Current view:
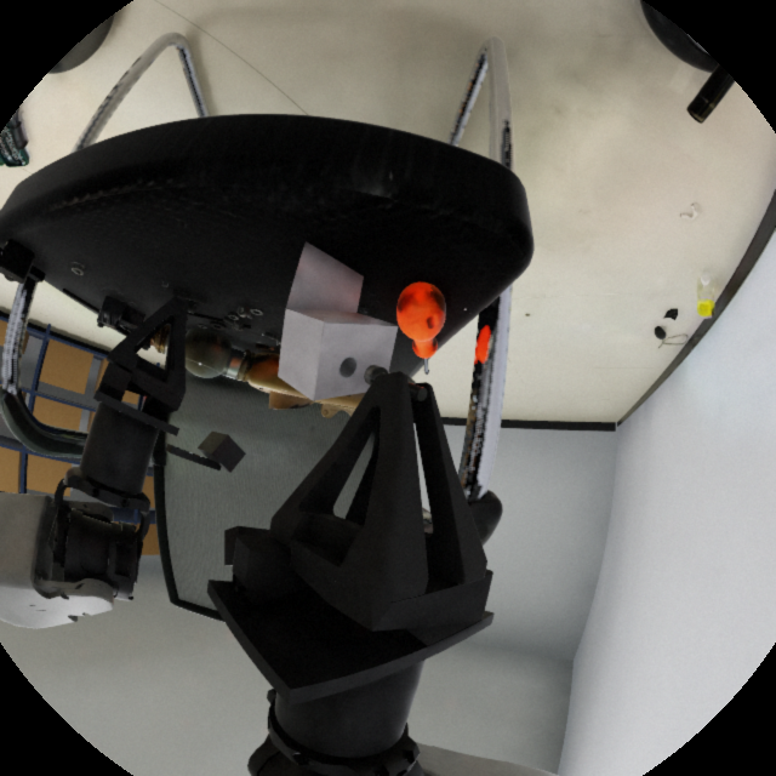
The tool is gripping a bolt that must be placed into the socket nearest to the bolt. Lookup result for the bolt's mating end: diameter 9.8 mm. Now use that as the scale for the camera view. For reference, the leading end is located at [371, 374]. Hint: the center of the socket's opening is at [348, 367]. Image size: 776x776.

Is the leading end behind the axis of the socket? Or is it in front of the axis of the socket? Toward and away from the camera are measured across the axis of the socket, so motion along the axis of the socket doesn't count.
Behind

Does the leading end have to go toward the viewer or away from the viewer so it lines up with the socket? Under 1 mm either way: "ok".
Toward

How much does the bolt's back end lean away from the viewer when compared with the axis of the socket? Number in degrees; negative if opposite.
-11

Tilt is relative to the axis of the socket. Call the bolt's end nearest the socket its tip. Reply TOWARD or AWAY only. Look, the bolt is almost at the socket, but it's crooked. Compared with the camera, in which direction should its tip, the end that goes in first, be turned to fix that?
TOWARD
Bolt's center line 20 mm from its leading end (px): [400, 385]
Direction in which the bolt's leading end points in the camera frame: [-0.62, -0.26, 0.74]
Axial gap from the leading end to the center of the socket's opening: 12.0 mm
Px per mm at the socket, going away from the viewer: 1.5

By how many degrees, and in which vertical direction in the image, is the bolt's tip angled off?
3° down

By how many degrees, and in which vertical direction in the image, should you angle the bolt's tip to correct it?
3° up
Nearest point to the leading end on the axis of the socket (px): [365, 375]
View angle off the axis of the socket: 45 deg
